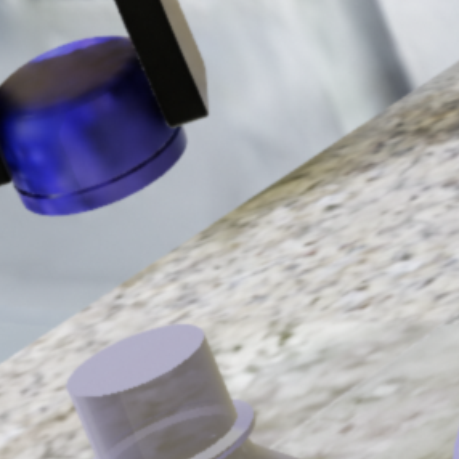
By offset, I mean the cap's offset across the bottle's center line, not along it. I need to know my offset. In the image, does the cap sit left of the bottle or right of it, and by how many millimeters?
Right of it, 8 mm
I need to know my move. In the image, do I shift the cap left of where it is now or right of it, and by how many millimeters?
Left of it, 8 mm
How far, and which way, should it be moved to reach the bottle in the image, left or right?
8 mm left
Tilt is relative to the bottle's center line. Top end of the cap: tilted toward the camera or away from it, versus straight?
Toward
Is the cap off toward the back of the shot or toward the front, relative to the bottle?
Toward the front
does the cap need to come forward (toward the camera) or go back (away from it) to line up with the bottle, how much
back, 2 mm
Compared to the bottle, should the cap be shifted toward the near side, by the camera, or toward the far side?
Toward the far side, 2 mm.
